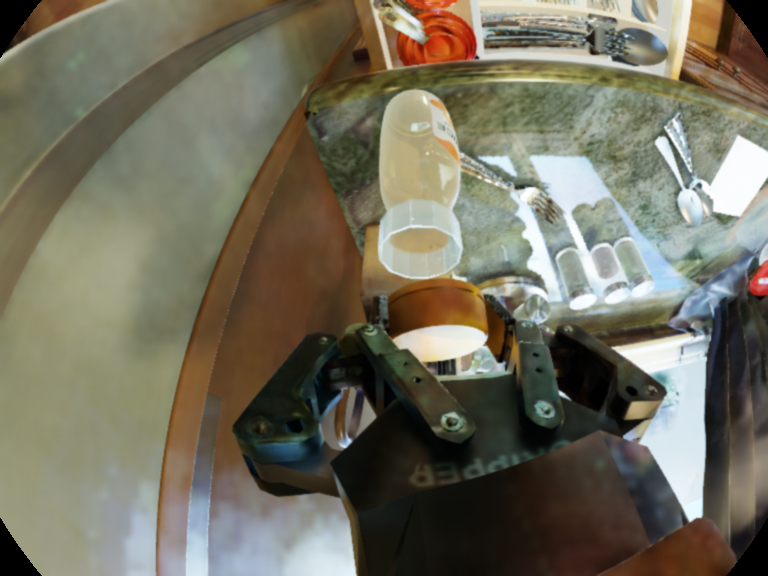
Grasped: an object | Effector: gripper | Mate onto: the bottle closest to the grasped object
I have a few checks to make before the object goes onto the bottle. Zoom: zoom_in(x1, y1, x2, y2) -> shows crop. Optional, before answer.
zoom_in(310, 160, 540, 390)
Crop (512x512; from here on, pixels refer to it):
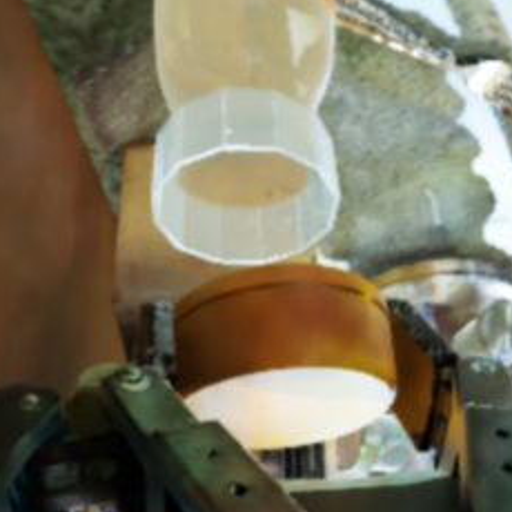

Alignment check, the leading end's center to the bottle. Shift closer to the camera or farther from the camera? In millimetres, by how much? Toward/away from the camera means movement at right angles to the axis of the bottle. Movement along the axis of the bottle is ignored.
Closer, 10.2 mm

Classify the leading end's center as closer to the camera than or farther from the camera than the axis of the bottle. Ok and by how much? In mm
Farther, 10.2 mm

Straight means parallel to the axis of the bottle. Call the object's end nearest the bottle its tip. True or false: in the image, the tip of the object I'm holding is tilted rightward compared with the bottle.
False

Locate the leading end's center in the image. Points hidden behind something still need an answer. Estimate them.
(276, 322)

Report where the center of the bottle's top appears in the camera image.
(245, 211)

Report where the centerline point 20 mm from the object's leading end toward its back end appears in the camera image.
(283, 398)

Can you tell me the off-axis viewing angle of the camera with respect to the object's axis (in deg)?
61 degrees

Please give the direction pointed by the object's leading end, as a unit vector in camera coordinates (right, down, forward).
[-0.01, -0.84, 0.54]

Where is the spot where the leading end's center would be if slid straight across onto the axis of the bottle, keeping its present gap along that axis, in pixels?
(247, 301)

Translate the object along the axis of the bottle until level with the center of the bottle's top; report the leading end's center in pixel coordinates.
(271, 234)

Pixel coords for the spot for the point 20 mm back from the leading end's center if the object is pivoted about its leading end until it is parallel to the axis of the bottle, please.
(279, 399)
